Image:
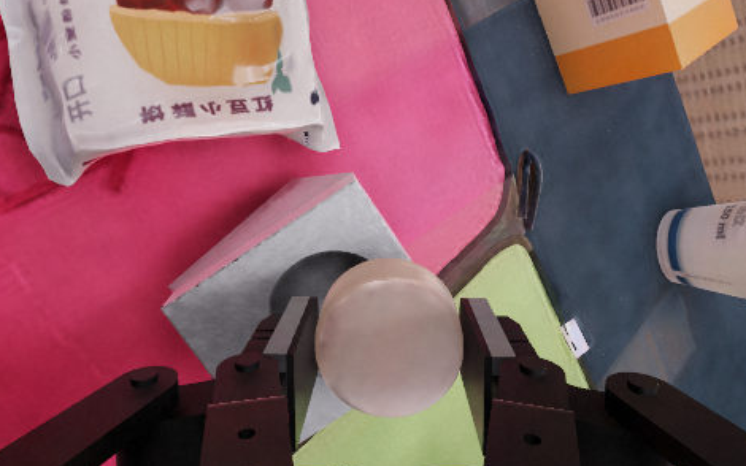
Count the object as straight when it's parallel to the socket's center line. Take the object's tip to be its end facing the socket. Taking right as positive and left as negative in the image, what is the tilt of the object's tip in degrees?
7°

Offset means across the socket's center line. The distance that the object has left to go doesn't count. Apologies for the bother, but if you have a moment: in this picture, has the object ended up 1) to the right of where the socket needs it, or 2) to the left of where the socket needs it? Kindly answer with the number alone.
1

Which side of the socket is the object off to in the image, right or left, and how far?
Right, 16 mm
